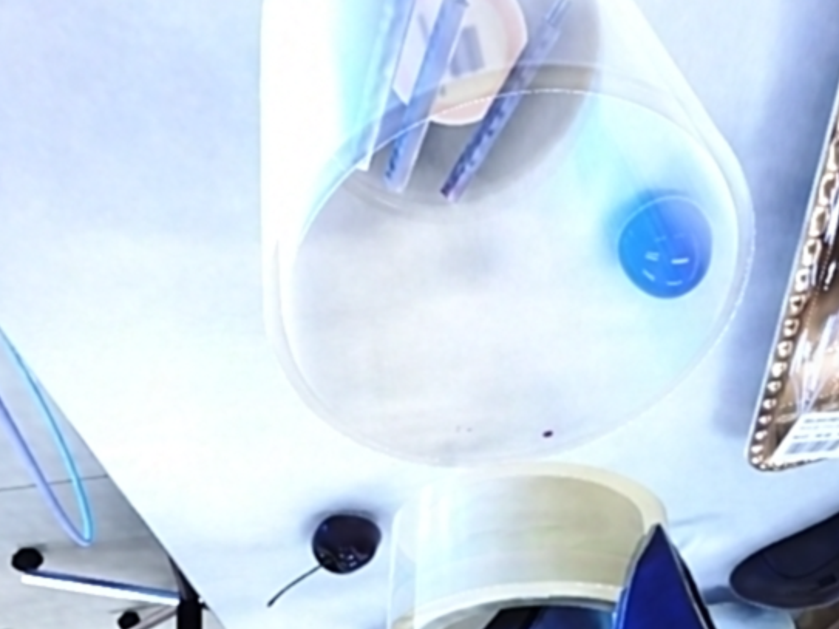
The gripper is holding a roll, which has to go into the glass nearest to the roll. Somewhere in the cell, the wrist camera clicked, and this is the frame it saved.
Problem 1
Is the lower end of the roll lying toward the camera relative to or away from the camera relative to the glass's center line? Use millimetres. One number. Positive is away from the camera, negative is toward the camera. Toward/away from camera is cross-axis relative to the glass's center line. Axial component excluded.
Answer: 7
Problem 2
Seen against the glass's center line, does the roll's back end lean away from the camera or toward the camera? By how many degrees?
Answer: Away, 1 degree
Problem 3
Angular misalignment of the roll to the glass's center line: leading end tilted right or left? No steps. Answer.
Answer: Right
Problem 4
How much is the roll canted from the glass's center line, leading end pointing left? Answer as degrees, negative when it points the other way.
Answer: -11
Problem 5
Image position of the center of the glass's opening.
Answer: (524, 327)
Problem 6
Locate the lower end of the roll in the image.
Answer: (532, 534)
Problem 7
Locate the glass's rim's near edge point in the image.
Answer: (470, 99)
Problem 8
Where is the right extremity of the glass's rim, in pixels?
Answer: (739, 267)
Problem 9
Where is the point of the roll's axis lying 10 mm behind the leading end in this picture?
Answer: (534, 595)
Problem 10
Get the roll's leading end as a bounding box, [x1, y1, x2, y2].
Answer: [392, 459, 667, 586]
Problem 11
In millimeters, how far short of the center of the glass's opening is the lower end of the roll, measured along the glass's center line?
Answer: 34 mm
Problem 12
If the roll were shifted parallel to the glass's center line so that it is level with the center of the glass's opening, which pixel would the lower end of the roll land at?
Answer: (488, 368)
